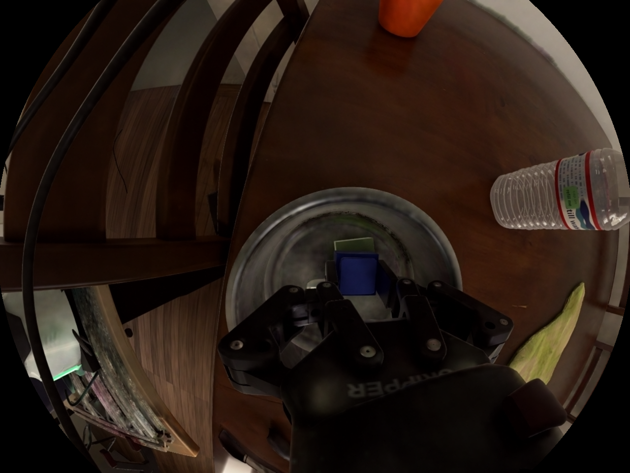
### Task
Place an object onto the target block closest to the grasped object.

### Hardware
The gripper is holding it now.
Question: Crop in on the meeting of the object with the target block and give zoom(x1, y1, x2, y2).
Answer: zoom(290, 220, 400, 330)
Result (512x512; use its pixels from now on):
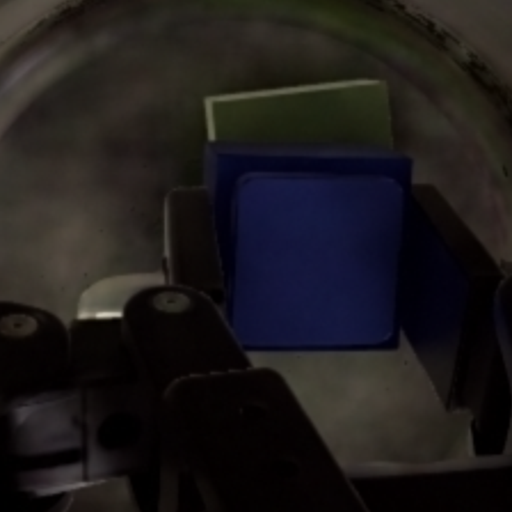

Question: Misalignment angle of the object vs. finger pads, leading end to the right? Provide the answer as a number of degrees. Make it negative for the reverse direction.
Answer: -1

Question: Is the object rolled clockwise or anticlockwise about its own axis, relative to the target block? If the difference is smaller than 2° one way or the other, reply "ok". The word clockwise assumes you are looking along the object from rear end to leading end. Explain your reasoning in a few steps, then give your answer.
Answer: Across its leading end, its midline runs from [284, 319] to [294, 142]
Matched to the target block, that would run from [296, 318] to [282, 142]
So it's rolled about 8° clockwise
So: Clockwise

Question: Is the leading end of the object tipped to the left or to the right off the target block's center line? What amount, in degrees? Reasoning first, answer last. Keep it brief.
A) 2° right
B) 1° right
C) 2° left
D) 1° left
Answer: Leading end at [290, 232]
20 mm back along its center line: [313, 257]
If it were straight, that would be at [308, 256]
The difference has a component of 5.0 px to the right
At about 6.28 px/mm, that's 5.0 / 6.28 = 0.8 mm
Its rear end leans asin(0.8 / 20) = 2° that way, so its leading end points to the left
So: C

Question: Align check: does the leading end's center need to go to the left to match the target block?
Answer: No

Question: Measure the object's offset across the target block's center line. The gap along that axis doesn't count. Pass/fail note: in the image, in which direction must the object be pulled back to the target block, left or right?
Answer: Right

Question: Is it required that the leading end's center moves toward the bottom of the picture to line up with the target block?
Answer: No

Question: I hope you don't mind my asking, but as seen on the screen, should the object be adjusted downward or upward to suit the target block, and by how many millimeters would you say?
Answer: Upward, 8.7 mm

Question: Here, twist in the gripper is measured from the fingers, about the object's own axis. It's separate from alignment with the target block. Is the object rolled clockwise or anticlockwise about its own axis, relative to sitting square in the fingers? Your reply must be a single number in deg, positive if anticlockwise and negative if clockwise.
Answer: -1
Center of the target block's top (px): [309, 182]
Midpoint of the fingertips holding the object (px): [299, 235]
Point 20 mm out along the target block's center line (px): [330, 199]

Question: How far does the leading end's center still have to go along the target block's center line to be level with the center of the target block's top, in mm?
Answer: Hard to tell from nearly end-on: probably 0 to 5 mm. A side view would settle it.
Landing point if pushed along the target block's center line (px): [289, 231]
